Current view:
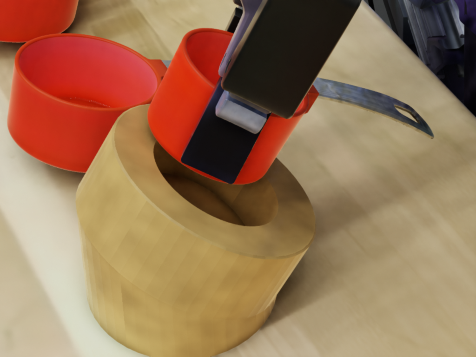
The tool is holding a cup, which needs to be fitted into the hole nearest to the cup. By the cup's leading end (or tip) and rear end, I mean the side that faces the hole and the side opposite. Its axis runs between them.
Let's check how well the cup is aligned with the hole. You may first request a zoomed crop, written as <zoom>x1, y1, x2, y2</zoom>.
<zoom>40, 40, 310, 310</zoom>
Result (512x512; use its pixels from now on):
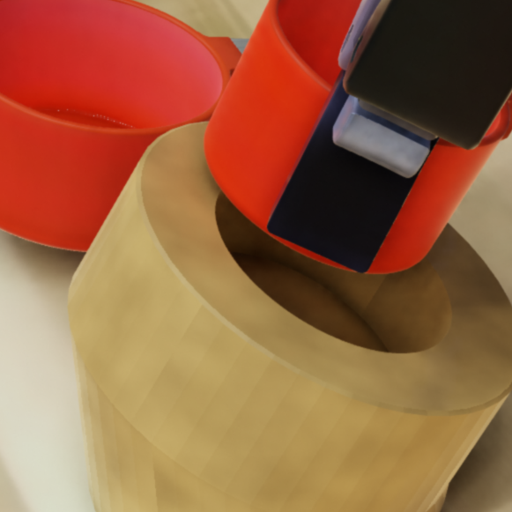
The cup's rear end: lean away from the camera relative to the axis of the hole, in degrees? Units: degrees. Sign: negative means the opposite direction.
1
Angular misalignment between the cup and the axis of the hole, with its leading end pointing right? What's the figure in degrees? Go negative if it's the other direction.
1
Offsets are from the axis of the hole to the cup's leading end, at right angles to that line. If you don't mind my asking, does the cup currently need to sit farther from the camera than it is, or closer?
closer
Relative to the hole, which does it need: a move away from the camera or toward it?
toward
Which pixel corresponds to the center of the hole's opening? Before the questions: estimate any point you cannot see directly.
(334, 261)
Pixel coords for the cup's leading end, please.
(312, 198)
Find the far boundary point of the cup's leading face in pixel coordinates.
(342, 150)
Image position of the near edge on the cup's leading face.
(280, 248)
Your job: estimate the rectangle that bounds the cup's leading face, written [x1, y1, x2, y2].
[200, 120, 421, 279]
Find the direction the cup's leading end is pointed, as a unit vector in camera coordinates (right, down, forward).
[-0.45, 0.76, 0.47]
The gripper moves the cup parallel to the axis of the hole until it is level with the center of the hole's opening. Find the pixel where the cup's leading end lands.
(307, 206)
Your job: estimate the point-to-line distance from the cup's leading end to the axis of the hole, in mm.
16.7 mm
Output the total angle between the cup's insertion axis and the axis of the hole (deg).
2 degrees
